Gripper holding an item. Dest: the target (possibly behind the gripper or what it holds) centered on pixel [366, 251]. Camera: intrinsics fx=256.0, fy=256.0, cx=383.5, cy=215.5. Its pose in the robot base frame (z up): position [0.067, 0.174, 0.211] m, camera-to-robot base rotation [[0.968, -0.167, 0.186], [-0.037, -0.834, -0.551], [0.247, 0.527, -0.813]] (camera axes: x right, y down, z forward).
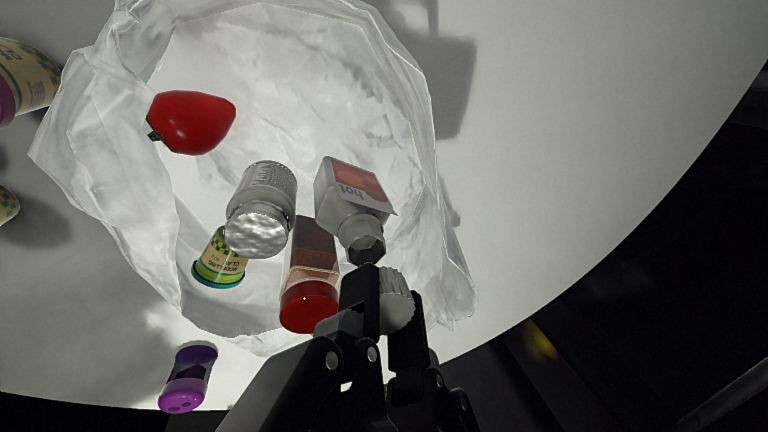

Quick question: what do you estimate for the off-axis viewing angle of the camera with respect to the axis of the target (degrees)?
42
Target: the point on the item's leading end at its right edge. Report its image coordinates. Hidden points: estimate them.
(405, 279)
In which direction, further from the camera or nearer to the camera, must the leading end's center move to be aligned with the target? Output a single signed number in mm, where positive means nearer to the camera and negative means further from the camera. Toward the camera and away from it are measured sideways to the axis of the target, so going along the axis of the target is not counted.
5
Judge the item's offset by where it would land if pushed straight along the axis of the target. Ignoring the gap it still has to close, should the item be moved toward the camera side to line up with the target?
Yes
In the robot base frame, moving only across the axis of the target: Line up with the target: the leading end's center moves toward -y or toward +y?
+y
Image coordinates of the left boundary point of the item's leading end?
(348, 297)
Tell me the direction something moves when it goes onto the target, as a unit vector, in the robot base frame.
[0.00, 0.00, -1.00]
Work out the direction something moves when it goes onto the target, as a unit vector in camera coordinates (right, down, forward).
[-0.25, -0.53, 0.81]
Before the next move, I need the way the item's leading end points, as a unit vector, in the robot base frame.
[0.01, -0.03, -1.00]
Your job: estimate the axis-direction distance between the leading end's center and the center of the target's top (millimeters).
27
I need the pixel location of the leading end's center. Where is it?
(377, 288)
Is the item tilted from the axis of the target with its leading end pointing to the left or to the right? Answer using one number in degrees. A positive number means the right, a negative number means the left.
0
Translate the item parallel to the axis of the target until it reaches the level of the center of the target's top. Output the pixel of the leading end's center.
(367, 257)
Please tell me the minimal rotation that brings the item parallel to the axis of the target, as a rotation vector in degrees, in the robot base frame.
[2, 0, 0]
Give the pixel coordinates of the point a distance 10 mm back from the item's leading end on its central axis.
(381, 302)
